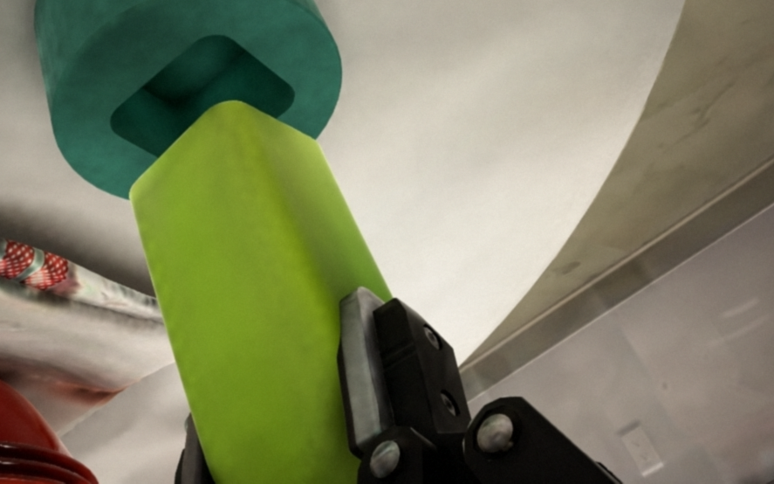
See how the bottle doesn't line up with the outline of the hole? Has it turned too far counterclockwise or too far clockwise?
counterclockwise

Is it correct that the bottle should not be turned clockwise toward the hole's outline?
No

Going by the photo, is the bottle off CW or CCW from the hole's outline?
It's off 7° CCW.

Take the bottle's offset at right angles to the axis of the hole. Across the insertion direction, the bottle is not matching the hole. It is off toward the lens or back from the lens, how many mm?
Toward the lens, 1.5 mm.

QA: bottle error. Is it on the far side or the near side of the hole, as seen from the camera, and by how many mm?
Near side, 1.5 mm

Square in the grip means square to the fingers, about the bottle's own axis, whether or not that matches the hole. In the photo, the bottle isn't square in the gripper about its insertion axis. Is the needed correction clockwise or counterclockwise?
Clockwise
